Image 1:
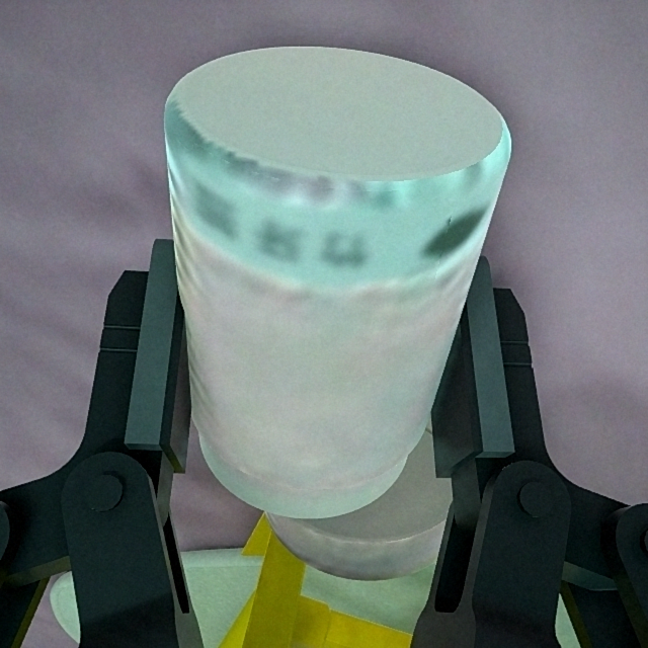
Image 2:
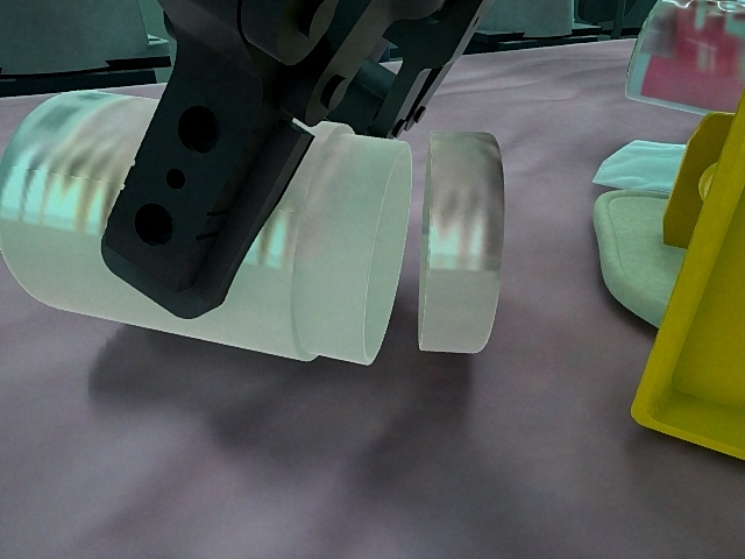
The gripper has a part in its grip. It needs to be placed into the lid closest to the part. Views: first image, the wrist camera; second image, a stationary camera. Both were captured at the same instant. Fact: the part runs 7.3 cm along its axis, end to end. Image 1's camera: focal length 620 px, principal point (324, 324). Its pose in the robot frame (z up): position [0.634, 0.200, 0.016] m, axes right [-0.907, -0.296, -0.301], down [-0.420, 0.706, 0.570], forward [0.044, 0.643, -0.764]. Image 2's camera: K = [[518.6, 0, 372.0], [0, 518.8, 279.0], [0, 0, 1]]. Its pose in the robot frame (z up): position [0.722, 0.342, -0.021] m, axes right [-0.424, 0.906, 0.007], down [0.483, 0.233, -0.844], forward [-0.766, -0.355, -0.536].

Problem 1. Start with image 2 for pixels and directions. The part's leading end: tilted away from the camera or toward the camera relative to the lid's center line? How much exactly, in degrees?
toward, 6.5 deg
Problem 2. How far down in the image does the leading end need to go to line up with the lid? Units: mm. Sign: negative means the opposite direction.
-3.2
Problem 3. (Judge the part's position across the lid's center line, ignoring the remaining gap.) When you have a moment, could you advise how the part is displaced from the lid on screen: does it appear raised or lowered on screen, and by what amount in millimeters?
Lowered, 3.2 mm
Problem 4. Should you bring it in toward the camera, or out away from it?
Out away from it
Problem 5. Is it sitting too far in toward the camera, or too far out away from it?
Too far in toward the camera
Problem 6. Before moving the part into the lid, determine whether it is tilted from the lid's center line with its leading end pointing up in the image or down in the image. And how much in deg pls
down, 7.1 deg
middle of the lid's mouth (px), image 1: (366, 447)
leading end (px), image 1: (305, 425)
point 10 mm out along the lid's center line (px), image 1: (365, 416)
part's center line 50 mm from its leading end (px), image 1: (326, 235)
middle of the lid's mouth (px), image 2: (424, 242)
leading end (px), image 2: (390, 255)
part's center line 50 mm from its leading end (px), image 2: (173, 218)
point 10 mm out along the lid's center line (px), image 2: (381, 240)
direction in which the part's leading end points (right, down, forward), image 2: [0.97, 0.18, -0.16]
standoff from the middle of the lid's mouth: 7.3 mm
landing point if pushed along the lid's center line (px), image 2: (425, 256)
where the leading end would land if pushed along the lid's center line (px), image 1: (307, 447)
